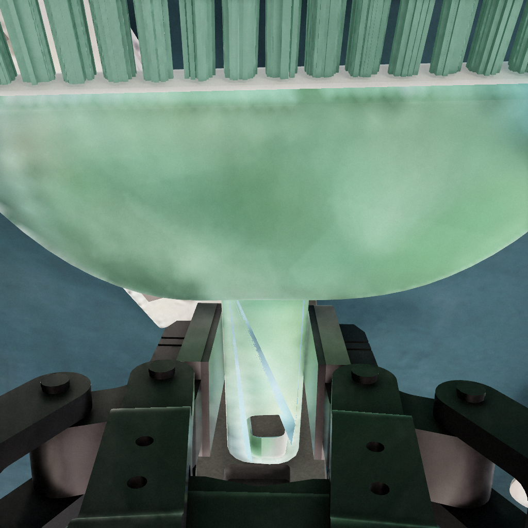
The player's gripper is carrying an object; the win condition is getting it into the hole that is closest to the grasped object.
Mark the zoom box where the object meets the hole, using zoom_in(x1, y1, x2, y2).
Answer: zoom_in(150, 218, 460, 528)
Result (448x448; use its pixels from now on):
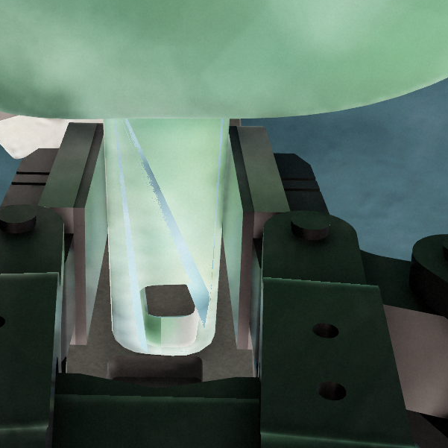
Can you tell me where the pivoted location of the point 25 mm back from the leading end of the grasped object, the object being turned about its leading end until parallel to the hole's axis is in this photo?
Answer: (162, 278)
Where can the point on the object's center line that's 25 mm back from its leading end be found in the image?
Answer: (166, 272)
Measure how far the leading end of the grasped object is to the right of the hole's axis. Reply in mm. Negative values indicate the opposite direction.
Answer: 2.8
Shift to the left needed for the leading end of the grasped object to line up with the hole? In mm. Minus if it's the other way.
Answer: 2.8
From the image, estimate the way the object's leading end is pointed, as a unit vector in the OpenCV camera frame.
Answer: [-0.01, 0.75, 0.66]
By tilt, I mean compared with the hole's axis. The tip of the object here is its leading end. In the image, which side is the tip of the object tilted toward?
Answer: Left
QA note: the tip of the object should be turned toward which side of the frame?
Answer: Right
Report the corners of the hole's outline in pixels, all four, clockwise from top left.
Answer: (108, 355), (202, 356), (202, 395), (105, 394)
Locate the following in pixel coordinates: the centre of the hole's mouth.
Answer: (154, 375)
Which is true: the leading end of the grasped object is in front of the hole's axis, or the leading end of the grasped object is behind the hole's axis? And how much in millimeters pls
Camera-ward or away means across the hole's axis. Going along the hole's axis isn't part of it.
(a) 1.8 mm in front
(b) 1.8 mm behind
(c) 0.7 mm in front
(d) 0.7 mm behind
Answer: a
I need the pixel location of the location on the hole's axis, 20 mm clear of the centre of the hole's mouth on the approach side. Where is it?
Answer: (152, 333)
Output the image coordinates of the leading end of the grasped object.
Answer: (165, 340)
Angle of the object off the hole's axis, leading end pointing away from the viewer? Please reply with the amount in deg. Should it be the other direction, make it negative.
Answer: -3.0
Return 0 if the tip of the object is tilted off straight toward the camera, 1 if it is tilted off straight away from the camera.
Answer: 0
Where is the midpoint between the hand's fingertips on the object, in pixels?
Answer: (165, 190)
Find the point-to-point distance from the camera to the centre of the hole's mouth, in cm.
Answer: 22.1 cm
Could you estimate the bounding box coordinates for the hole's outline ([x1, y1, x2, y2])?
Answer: [105, 355, 202, 395]
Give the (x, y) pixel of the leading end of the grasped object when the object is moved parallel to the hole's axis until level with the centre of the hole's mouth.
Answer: (166, 381)
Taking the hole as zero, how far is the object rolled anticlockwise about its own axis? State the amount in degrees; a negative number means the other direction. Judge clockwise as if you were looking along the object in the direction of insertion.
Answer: 0.8
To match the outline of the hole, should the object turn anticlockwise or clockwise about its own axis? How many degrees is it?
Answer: 0.8 degrees clockwise
